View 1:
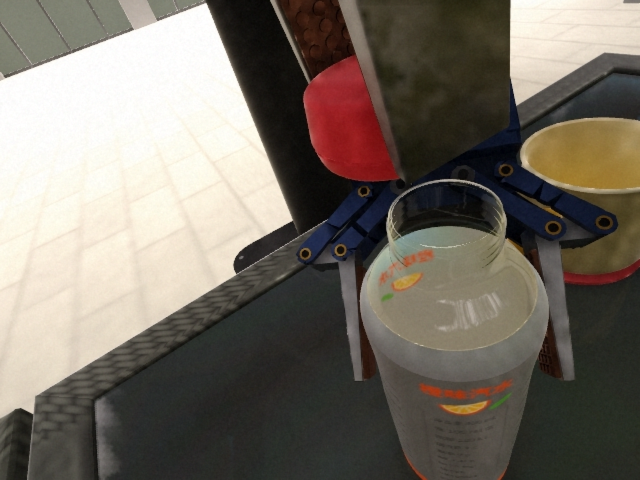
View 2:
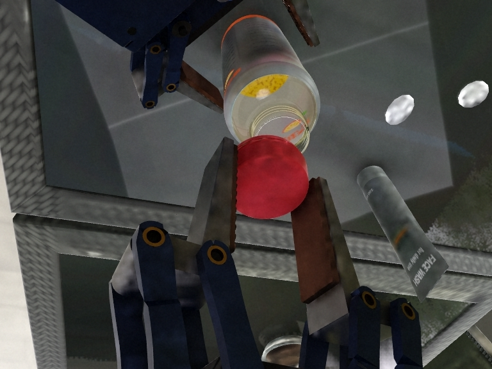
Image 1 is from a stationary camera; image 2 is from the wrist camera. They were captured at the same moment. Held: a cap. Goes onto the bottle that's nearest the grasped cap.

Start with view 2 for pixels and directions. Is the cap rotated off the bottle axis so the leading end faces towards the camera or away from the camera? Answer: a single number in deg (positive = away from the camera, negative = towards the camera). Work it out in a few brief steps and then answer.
If it were straight, the cap would be seen about 35° from end-on
It's seen about 36° from end-on
Its rear end leans 36 - 35 = 1° away from the camera, so its leading end points towards the camera
=> -1

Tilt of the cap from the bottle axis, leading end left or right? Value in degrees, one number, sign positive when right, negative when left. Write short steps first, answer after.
Leading end at (263, 167)
10 mm back along its center line: (266, 179)
If it were straight, that would be at (266, 179)
The difference has a component of 0.5 px left
At about 2.17 px/mm, that's 0.5 / 2.17 = 0.2 mm
Its rear end leans asin(0.2 / 10) = 1° that way, so its leading end points right
=> 1

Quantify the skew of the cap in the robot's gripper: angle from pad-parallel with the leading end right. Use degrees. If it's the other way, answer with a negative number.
0
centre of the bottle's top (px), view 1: (442, 210)
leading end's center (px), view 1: (392, 140)
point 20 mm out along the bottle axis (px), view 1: (440, 145)
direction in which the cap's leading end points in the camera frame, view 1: [0.28, 0.71, 0.64]
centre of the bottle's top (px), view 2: (281, 140)
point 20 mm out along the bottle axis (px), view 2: (288, 161)
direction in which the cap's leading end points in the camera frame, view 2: [-0.06, -0.62, 0.78]
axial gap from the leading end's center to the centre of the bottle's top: 20.5 mm
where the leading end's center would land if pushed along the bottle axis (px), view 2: (259, 145)
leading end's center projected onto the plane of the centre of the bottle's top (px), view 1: (401, 204)

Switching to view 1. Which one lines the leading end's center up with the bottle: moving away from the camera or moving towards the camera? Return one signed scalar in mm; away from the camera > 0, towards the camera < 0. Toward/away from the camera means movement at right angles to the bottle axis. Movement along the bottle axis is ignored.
-4.9
